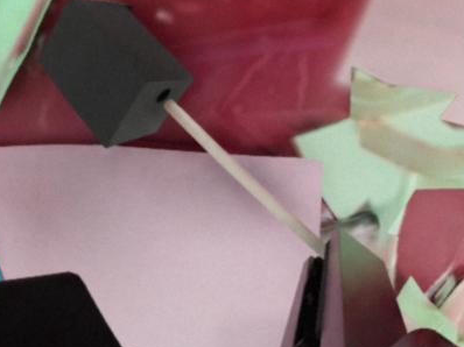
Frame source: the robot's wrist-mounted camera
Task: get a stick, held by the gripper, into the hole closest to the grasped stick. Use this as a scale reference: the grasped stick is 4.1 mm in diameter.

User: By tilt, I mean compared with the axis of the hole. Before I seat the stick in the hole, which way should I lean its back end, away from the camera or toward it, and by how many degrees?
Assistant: Away from the camera, by 9.2 degrees.
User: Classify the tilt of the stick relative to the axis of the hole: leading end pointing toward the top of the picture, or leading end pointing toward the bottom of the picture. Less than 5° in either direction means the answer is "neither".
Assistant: neither
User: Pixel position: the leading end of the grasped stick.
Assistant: (167, 103)
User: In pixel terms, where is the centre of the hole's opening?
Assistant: (163, 95)
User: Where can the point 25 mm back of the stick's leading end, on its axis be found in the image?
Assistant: (213, 148)
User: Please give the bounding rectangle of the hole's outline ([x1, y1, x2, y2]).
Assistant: [156, 88, 170, 102]
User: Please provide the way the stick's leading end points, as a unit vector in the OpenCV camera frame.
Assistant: [-0.74, -0.66, 0.08]
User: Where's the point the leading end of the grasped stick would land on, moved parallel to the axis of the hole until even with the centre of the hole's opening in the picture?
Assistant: (162, 97)
